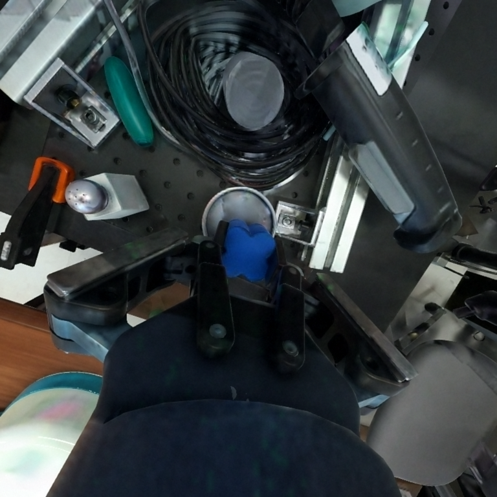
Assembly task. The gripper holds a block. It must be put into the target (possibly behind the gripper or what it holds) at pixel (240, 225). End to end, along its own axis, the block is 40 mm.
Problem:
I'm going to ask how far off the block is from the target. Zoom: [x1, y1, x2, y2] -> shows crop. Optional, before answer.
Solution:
[130, 160, 320, 350]
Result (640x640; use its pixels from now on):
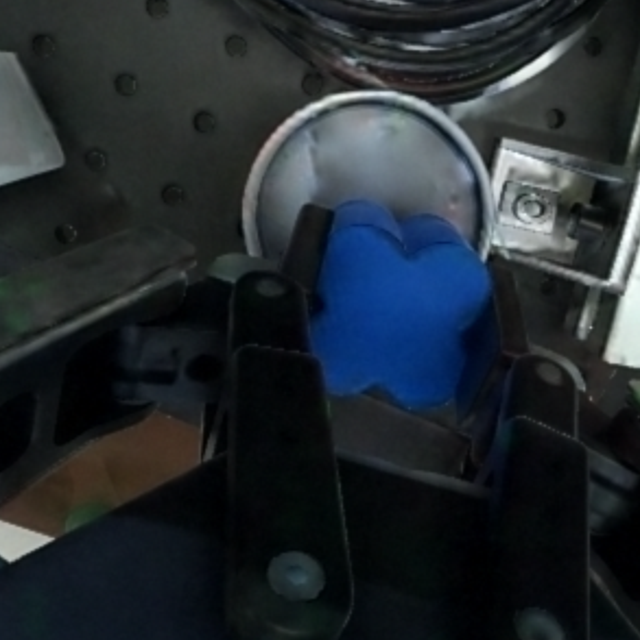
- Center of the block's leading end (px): [384, 276]
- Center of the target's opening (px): [371, 219]
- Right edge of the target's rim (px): [482, 217]
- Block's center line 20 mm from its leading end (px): [388, 296]
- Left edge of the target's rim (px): [256, 221]
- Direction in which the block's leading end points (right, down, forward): [-0.06, -0.26, 0.96]

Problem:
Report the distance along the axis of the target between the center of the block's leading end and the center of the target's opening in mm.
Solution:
Can't tell exactly from nearly end-on: about 0 to 14 mm. A look from the side would help.
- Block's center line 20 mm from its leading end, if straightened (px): [392, 294]
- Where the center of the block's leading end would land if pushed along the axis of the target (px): [383, 274]

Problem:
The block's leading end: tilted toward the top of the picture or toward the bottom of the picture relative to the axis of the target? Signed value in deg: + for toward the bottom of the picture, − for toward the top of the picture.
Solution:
-0.8

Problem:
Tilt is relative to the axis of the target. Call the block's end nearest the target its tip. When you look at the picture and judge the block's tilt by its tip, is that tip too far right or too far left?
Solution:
The tip is too far right.

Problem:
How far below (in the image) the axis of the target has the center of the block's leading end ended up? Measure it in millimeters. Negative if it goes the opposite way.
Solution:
+15

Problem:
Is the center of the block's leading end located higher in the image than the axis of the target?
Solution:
No
